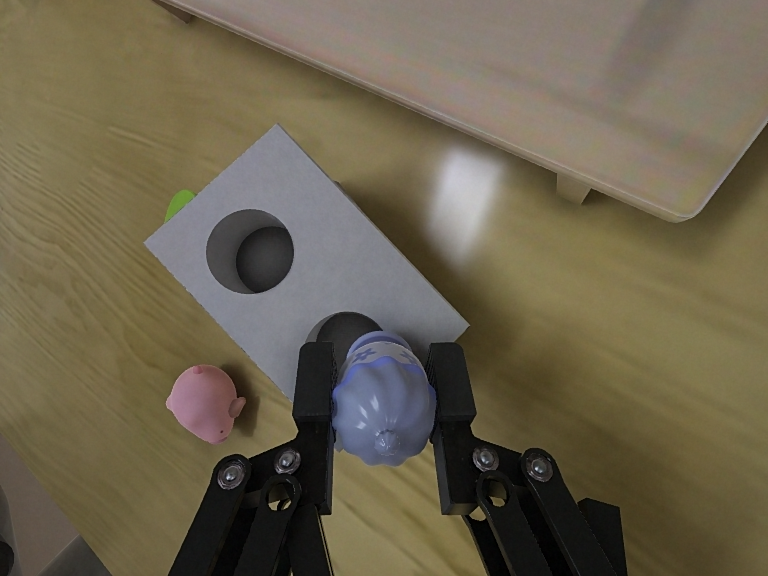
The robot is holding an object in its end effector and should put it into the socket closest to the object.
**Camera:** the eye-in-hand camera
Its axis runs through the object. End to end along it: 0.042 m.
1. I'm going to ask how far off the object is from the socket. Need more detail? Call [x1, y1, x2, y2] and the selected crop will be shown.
[230, 220, 530, 520]
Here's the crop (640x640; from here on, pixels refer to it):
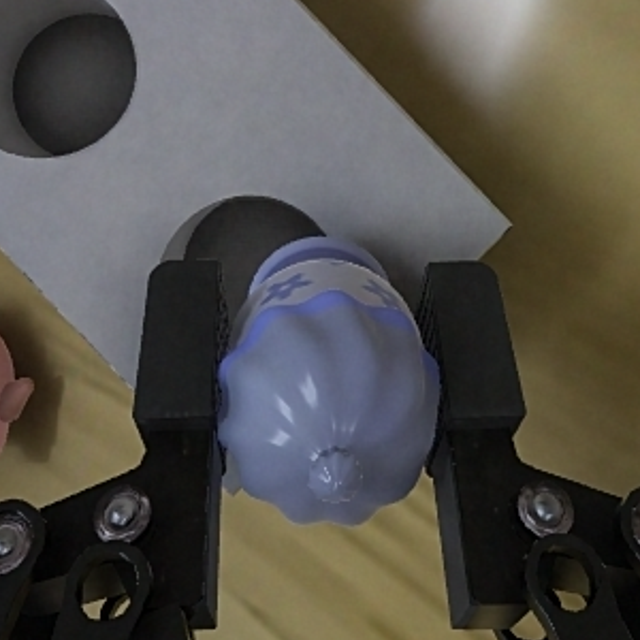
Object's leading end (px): [320, 305]
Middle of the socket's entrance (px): [250, 288]
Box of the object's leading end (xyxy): [247, 235, 392, 372]
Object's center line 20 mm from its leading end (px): [326, 371]
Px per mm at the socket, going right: 7.0
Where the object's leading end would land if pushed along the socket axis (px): [319, 300]
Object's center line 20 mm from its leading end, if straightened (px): [323, 331]
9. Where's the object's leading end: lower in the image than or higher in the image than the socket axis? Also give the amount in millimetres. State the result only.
2 mm lower
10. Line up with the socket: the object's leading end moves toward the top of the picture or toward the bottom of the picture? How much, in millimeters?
2 mm up
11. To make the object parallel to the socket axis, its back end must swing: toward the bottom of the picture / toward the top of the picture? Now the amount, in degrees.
13° up
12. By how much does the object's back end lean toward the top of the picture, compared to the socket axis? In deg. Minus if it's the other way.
-13
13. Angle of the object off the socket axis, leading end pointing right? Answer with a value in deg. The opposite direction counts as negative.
-1
